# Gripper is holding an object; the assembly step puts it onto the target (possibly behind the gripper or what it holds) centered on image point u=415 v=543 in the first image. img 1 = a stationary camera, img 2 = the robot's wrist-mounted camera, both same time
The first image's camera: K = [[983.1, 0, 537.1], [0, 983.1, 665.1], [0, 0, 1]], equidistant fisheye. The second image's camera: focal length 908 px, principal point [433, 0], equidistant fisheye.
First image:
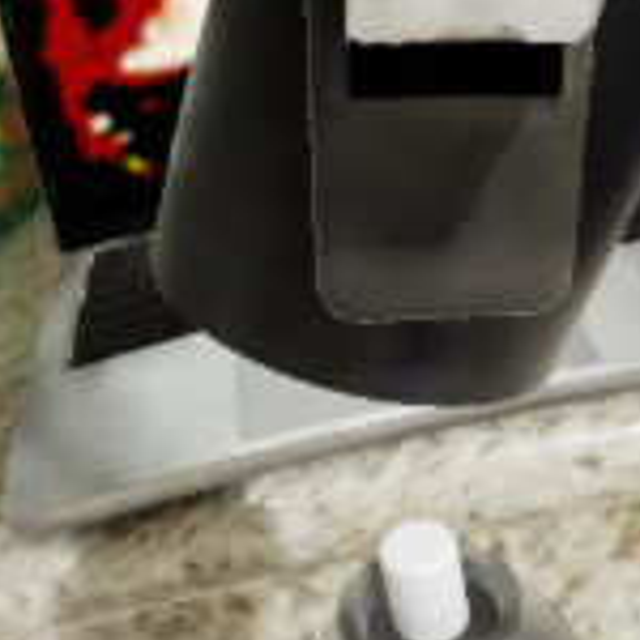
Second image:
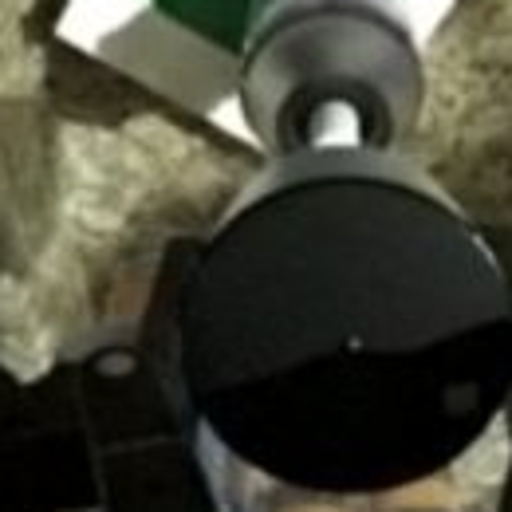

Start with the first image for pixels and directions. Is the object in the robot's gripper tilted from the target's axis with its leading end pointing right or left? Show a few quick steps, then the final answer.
Leading end at [363, 284]
10 mm back along its center line: [387, 211]
If it were straight, that would be at [349, 211]
The difference has a component of 37.0 px right
At about 8.76 px/mm, that's 37.0 / 8.76 = 4.2 mm
Its back end leans asin(4.2 / 10) = 25° that way, so its leading end points left
=> left
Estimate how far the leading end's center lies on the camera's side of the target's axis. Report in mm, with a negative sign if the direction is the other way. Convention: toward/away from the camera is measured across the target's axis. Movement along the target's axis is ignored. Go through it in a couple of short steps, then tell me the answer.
The first image: leading end at [363, 284], target at [415, 543]
The second image: leading end at [344, 272], target at [335, 156]
Let g be the gap along the axis, d the offset away from the first image's camera, and s the offset to the right in the first image
s ≈ -0.2 mm
In the first image it looks 32.0 mm out along the axis: 0.73 g + 0.68 d = 32.0
In the second image it looks 0.5 mm across the axis (right is positive): -1.0 d - 0.04 s = 0.5
Solving: g = 44.3 mm, d = -0.5 mm
=> +0.5
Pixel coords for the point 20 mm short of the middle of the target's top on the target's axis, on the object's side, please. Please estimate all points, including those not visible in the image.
[394, 438]
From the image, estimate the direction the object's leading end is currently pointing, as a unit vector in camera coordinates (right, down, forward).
[-0.36, 0.65, 0.67]
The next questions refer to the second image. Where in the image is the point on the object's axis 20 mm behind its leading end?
[345, 298]
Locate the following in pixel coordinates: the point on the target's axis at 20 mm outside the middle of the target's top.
[337, 203]
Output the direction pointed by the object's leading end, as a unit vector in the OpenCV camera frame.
[-0.11, 0.06, 0.99]
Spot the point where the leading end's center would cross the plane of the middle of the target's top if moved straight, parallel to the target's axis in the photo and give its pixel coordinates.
[337, 156]
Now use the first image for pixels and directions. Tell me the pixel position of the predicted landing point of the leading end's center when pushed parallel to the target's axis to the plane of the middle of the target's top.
[415, 545]
